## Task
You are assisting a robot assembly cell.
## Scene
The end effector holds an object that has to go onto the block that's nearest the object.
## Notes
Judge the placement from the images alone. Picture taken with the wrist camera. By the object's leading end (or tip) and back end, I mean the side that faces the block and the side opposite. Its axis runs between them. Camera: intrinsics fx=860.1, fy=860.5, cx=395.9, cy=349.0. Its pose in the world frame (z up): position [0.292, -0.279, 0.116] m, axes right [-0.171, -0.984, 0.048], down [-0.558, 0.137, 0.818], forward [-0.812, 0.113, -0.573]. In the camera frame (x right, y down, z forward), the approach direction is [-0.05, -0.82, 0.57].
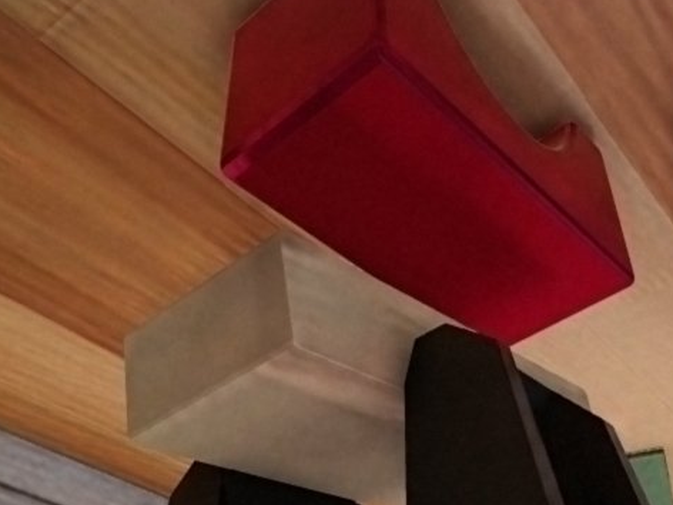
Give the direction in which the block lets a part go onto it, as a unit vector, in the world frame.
[0.00, 0.00, -1.00]

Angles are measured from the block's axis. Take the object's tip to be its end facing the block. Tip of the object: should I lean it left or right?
Right.

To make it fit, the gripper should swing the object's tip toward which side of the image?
Right

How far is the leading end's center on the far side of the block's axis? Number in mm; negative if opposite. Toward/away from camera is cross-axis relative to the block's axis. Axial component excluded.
-1

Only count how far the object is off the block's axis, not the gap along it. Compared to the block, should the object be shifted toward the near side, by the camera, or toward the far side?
Toward the far side, 1 mm.

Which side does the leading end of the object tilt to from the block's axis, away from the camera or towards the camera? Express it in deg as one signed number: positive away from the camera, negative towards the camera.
-7

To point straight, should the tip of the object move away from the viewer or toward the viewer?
away

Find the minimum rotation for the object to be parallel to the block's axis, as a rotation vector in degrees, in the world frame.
[-3, 7, 0]

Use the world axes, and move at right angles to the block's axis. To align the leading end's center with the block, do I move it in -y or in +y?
-y

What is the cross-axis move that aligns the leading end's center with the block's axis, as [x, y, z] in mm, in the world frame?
[-1.9, -9.5, 0.0]

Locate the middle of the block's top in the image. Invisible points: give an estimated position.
(447, 236)

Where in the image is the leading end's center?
(385, 364)

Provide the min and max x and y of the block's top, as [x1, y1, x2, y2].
[212, 41, 641, 362]

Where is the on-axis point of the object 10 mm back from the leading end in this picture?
(395, 437)

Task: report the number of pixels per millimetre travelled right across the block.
7.0

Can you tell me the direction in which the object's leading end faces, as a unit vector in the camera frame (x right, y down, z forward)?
[-0.12, -0.87, 0.48]

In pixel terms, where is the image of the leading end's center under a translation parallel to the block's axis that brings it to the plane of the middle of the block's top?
(379, 238)

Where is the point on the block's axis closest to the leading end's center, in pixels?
(461, 363)
